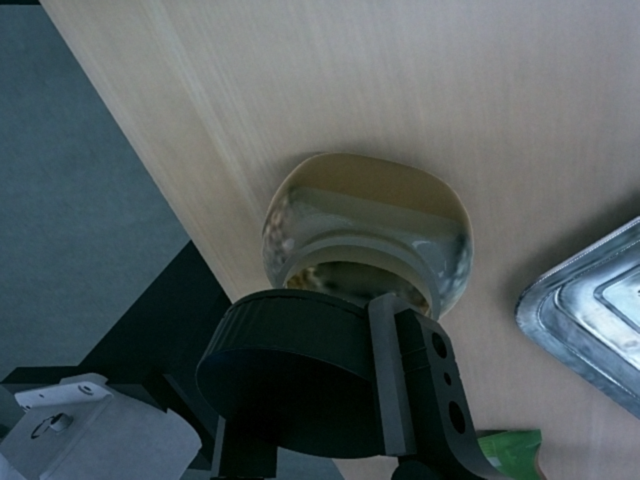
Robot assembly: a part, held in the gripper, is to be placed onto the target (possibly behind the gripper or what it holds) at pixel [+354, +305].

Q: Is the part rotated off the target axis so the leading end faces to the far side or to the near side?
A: near side

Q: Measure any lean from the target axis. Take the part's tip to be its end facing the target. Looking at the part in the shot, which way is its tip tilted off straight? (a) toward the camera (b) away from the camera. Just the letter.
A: a

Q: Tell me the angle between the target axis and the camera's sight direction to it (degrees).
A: 45

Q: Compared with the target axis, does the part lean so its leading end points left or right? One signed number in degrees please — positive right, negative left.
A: 1

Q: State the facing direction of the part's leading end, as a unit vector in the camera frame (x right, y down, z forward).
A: [0.21, -0.62, 0.76]

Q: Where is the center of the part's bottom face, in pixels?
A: (311, 354)

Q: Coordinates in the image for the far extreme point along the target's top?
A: (342, 355)

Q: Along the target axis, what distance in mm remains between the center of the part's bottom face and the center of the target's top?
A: 22.3 mm

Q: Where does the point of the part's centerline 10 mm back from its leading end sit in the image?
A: (304, 382)

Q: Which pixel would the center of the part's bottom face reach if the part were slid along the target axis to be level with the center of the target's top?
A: (323, 307)

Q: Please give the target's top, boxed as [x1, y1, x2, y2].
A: [275, 236, 441, 358]

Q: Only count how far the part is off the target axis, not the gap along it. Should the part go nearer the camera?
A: Yes

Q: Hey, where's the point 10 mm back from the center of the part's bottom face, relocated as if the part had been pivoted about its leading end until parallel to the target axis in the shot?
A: (305, 380)

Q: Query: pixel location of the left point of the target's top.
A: (274, 287)

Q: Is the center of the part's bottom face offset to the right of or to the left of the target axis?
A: left
